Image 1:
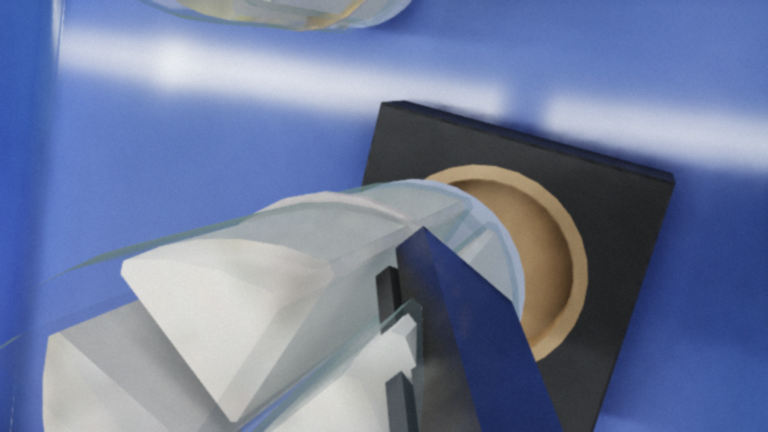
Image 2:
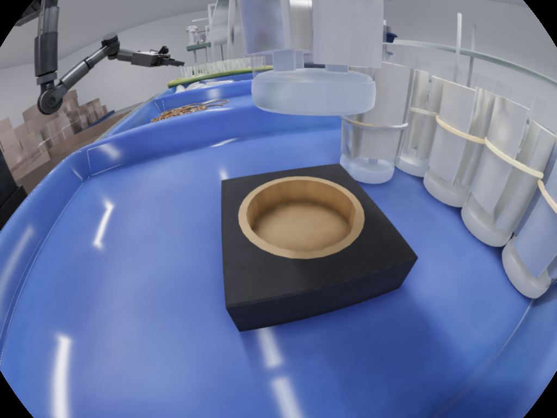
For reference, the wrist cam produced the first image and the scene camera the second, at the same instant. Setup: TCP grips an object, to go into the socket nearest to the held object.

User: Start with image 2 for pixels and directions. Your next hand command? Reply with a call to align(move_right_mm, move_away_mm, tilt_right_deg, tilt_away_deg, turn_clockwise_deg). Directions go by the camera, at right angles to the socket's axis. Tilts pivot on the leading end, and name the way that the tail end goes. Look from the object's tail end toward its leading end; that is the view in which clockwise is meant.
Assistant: align(-3.4, -5.8, 1, -1, 0)
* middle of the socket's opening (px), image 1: (478, 271)
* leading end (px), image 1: (420, 282)
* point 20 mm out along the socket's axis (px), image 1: (458, 294)
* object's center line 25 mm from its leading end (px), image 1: (373, 323)
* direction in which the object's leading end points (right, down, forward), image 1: [0.32, -0.16, 0.94]
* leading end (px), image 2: (313, 102)
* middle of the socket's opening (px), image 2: (301, 208)
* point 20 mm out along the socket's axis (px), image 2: (302, 158)
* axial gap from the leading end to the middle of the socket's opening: 36.7 mm
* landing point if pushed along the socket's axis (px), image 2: (310, 199)
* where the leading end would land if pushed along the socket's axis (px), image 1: (464, 243)
